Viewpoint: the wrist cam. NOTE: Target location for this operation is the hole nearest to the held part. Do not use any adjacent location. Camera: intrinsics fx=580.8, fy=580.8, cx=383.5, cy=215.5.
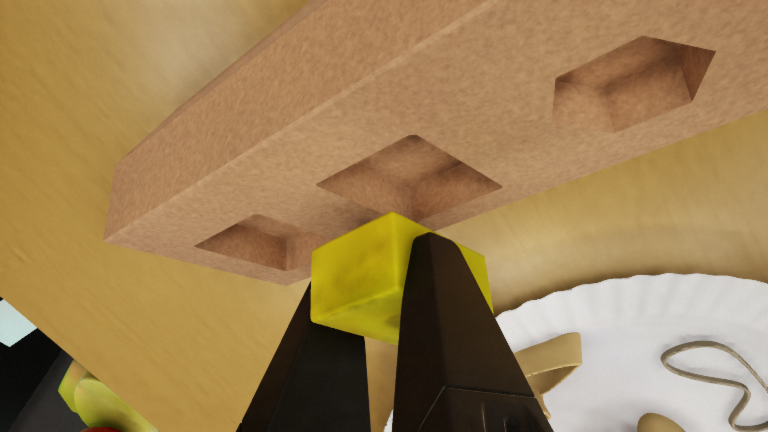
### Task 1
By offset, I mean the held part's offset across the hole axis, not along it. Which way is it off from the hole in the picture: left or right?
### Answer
Left
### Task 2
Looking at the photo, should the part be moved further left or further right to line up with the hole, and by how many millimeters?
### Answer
Further right, 4 mm
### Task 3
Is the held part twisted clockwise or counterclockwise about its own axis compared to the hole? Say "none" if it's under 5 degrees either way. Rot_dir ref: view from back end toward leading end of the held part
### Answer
none
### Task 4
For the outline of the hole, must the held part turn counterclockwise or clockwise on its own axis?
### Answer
Clockwise
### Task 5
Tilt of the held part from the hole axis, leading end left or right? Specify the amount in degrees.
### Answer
Right, 3.0 degrees
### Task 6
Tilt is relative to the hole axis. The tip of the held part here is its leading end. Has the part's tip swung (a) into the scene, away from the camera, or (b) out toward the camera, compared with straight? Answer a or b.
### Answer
a
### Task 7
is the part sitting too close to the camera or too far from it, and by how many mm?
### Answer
too far from the camera, 10 mm
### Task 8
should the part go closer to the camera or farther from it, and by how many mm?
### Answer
closer to the camera, 10 mm
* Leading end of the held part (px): (399, 251)
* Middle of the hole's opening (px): (411, 185)
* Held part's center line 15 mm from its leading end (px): (399, 313)
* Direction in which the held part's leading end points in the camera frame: [0.01, -0.88, 0.48]
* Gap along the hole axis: 12 mm
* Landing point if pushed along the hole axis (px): (396, 206)
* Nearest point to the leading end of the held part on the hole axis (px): (414, 233)
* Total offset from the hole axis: 11 mm
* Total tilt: 5.4 degrees
